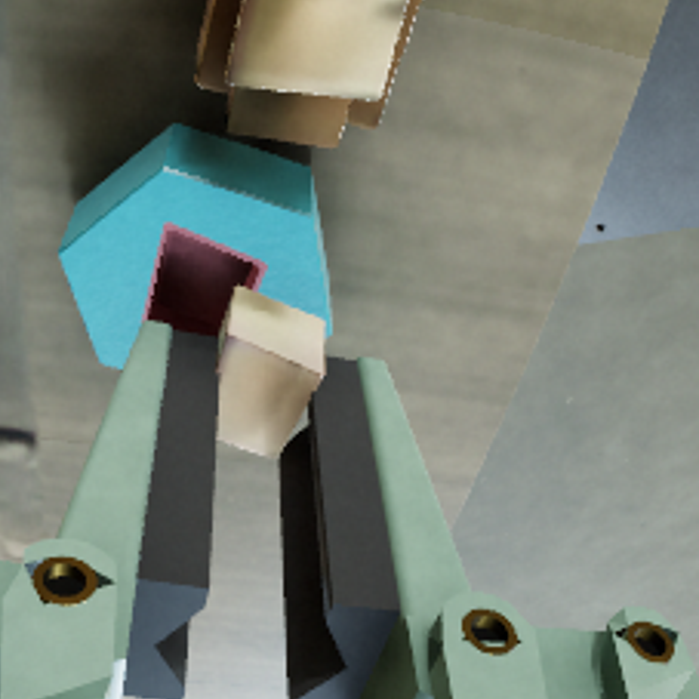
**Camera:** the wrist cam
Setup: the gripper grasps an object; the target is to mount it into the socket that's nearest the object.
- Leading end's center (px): (259, 346)
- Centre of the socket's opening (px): (197, 295)
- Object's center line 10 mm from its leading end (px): (257, 392)
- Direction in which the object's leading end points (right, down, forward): [0.01, -0.71, 0.70]
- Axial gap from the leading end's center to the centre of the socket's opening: 16.2 mm
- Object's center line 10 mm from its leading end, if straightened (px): (257, 391)
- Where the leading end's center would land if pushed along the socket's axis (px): (262, 285)
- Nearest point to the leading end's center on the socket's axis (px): (188, 357)

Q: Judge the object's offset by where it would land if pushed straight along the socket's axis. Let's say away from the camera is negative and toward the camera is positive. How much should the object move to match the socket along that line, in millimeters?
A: -3.4 mm

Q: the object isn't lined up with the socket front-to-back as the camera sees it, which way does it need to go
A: back, away from the camera
